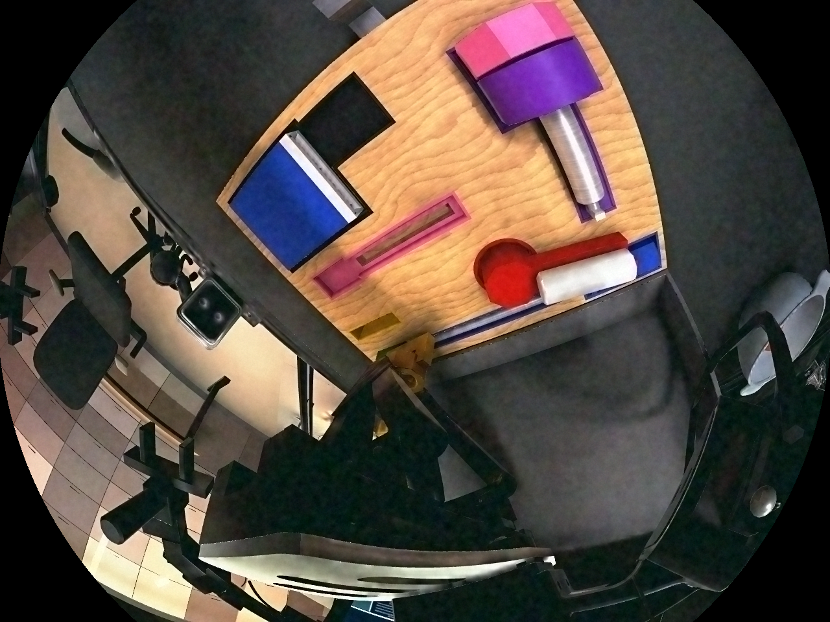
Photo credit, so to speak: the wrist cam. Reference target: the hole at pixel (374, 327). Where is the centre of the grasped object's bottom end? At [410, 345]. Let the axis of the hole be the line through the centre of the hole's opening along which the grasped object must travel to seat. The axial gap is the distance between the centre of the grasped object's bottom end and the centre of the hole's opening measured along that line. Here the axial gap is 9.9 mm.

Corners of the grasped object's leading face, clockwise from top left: [386, 352], [428, 331], [435, 338], [394, 358]
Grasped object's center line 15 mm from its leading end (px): [405, 363]
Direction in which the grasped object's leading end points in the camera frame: [0.17, -0.64, 0.75]
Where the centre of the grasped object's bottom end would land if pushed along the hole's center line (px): [412, 334]
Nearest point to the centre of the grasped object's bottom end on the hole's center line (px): [370, 338]

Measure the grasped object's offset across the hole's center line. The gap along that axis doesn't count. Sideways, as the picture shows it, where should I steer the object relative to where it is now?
Further left

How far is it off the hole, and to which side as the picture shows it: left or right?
25.8 mm to the right

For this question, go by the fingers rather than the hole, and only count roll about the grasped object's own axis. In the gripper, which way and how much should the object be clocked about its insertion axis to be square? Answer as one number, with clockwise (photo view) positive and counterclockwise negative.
5°

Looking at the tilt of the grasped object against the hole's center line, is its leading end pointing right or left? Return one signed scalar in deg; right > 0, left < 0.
1

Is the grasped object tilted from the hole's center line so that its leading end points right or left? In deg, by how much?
1° right

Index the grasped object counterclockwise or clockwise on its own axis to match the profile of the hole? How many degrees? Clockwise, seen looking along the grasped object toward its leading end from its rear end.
6° clockwise

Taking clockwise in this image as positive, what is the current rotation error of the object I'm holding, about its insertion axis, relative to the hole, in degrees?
-6°
